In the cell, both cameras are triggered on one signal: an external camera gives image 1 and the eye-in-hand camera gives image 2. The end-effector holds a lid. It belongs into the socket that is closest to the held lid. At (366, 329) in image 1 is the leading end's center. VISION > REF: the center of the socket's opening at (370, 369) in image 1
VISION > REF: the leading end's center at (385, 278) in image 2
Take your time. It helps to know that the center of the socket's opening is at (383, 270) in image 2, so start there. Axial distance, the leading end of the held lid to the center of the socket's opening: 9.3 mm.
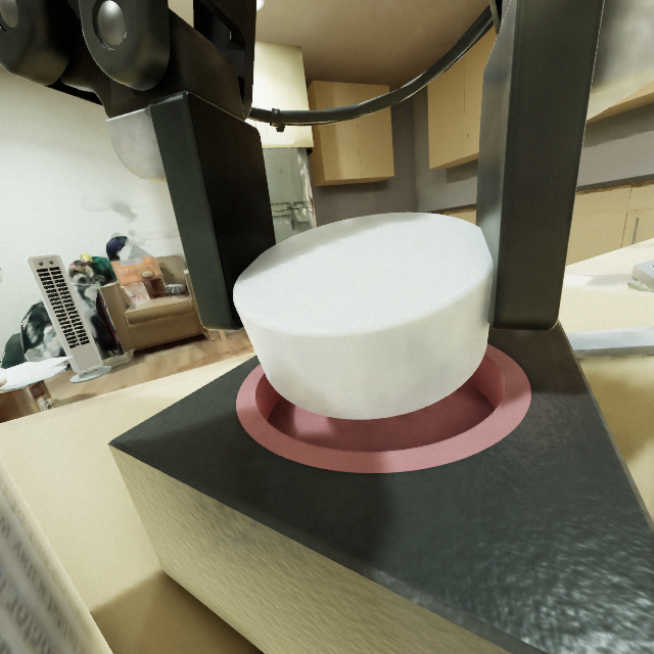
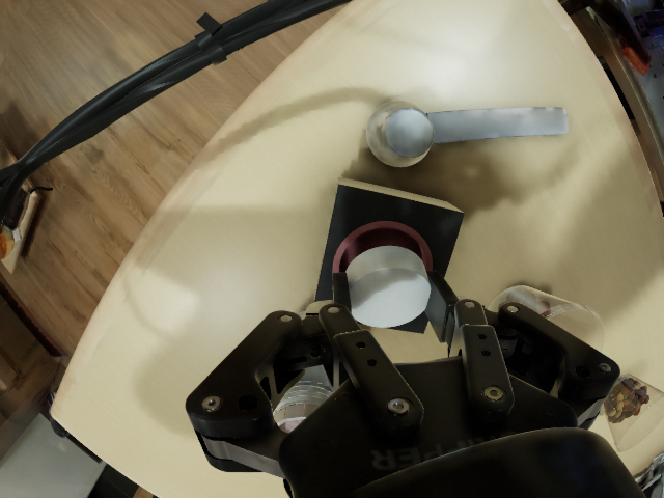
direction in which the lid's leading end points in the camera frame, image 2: [0.01, -0.61, 0.80]
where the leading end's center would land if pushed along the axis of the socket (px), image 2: (383, 271)
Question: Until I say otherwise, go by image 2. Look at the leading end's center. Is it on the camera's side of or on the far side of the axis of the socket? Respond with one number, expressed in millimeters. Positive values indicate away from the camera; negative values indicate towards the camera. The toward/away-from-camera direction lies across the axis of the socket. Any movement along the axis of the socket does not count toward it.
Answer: 0
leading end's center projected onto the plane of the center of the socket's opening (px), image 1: (370, 370)
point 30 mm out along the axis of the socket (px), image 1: (357, 225)
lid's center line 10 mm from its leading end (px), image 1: (359, 287)
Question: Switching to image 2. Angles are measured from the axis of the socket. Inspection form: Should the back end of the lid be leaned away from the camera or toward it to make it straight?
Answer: The back end should be leaned 18° toward the camera.
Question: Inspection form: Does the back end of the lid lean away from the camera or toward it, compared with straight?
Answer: The back end leans 18° away from the camera.
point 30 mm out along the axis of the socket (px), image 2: (390, 294)
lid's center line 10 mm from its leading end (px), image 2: (387, 291)
